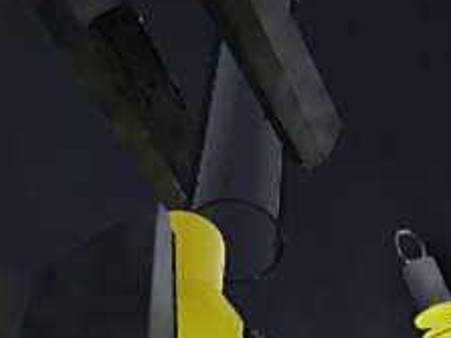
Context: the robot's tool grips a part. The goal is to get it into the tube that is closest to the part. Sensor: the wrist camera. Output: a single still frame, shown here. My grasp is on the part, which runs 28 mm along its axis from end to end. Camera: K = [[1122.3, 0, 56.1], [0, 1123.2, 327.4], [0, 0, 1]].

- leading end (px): [179, 247]
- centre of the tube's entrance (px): [230, 243]
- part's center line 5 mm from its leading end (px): [177, 263]
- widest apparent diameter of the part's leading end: 89 px
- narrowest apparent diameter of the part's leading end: 72 px
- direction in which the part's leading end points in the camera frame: [0.17, -0.63, 0.76]
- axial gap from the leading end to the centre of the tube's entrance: 1.4 mm
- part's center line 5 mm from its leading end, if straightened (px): [177, 263]
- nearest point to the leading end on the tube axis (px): [230, 248]
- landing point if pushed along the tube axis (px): [180, 242]

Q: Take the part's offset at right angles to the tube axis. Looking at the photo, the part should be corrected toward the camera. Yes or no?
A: Yes
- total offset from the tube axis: 9.0 mm
